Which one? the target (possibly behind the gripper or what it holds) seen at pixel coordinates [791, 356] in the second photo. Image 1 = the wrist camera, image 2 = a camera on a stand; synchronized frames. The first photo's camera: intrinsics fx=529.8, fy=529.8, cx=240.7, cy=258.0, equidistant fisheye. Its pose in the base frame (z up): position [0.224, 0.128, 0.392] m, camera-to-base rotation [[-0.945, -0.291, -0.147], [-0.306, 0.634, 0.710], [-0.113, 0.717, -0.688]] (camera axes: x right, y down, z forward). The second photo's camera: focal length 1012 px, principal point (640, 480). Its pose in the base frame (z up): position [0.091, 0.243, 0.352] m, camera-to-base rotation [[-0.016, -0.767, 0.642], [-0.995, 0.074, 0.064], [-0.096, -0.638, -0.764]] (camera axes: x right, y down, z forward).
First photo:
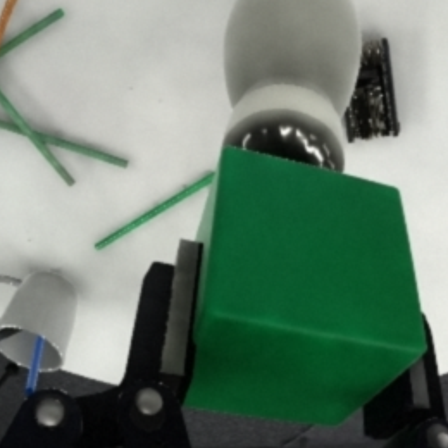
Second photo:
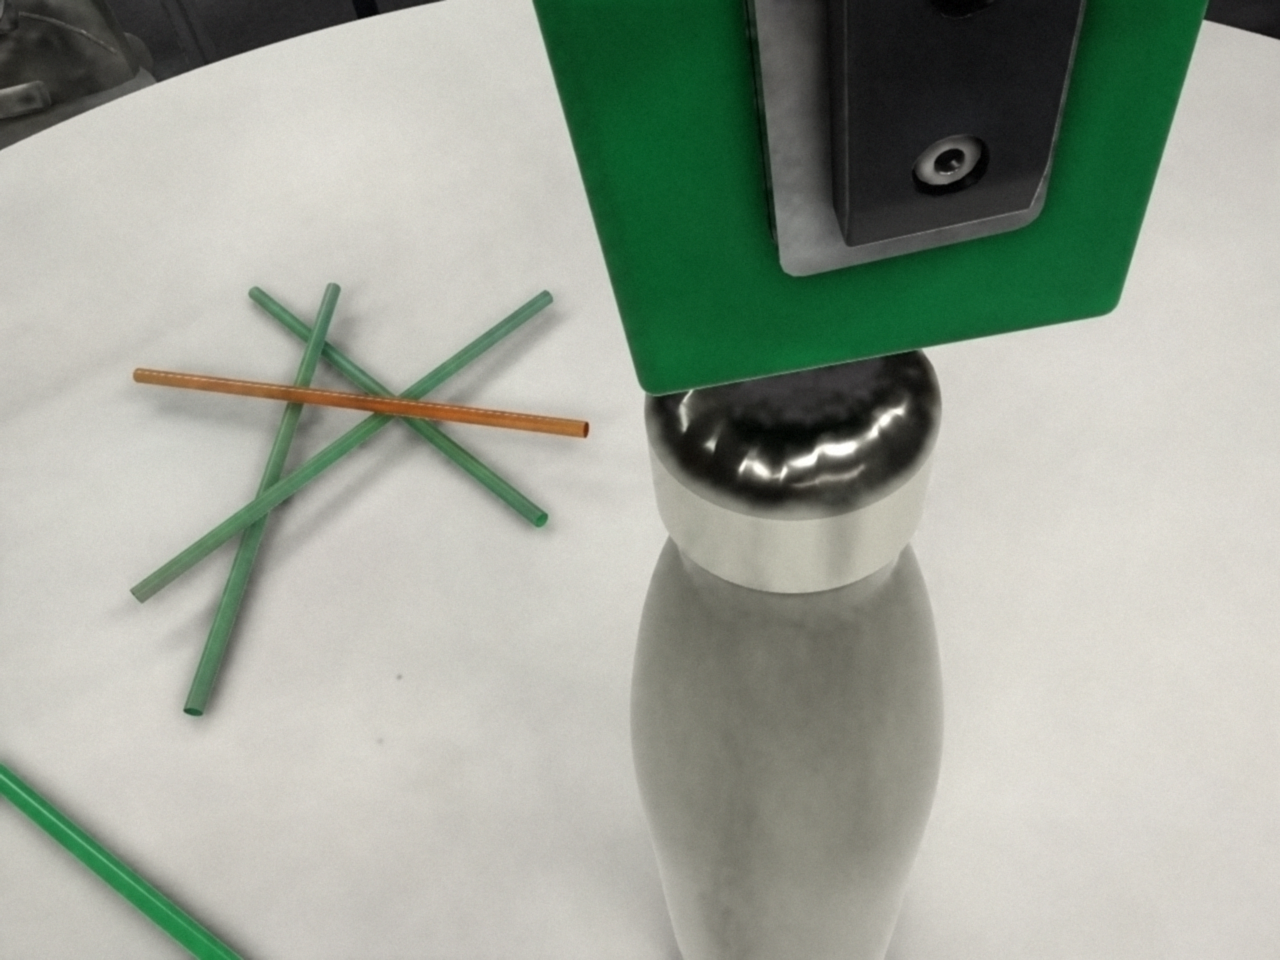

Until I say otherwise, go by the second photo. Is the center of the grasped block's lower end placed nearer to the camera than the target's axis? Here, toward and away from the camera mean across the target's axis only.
yes
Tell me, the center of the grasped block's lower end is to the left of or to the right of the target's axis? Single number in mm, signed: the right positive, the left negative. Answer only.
4.3
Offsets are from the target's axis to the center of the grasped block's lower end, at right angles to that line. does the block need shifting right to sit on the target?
no
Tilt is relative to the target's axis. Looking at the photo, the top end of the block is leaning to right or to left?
left
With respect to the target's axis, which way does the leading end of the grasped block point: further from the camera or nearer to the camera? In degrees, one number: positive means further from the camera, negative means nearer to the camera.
6
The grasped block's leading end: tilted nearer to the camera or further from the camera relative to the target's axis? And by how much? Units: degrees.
6 deg further
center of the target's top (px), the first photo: (280, 179)
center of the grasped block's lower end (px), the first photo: (286, 224)
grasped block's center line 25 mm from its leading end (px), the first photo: (286, 296)
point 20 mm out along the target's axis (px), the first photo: (276, 220)
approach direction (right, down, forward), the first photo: [0.11, -0.72, 0.69]
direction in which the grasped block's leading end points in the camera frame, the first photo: [0.05, -0.79, 0.61]
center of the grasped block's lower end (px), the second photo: (831, 210)
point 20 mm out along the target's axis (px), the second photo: (794, 238)
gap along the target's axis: 25.1 mm
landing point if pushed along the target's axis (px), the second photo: (823, 363)
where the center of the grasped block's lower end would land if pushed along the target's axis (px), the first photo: (290, 172)
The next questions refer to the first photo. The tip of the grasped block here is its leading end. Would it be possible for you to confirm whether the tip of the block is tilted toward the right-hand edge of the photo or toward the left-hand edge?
It is tilted toward the left-hand edge.
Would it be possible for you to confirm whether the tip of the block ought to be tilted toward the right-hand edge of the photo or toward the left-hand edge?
It ought to be tilted toward the right-hand edge.
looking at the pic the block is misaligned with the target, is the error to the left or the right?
to the right
